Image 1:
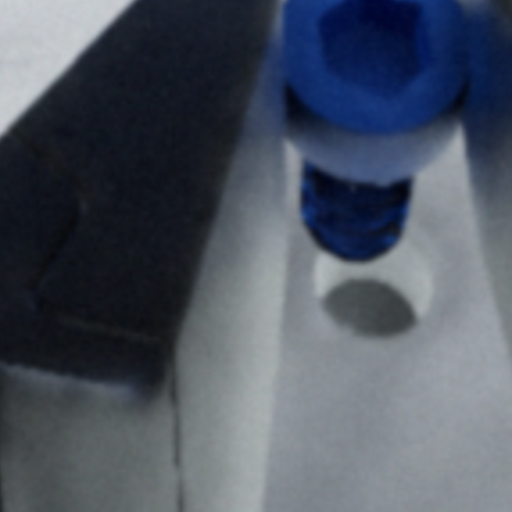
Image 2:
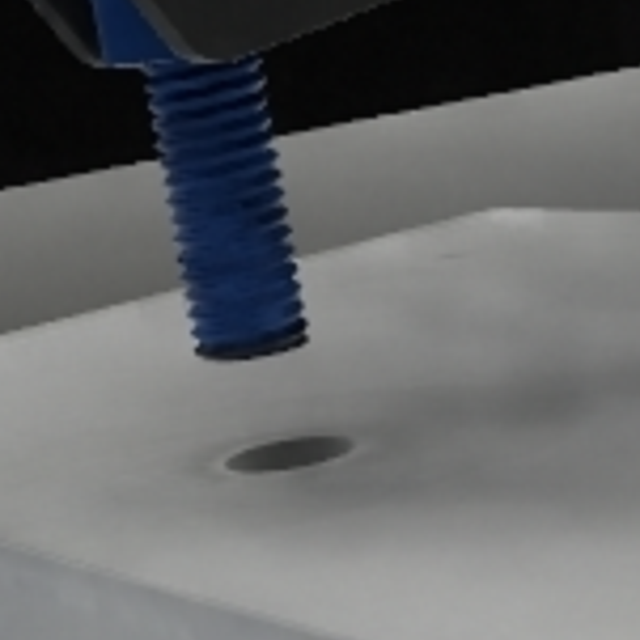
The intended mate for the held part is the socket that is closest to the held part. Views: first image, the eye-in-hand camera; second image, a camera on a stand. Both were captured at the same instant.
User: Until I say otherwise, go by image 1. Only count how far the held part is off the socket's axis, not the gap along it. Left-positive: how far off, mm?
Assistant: 2.2 mm
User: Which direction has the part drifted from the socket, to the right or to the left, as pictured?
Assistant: It has drifted to the left.
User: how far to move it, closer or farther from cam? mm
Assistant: closer, 2.0 mm
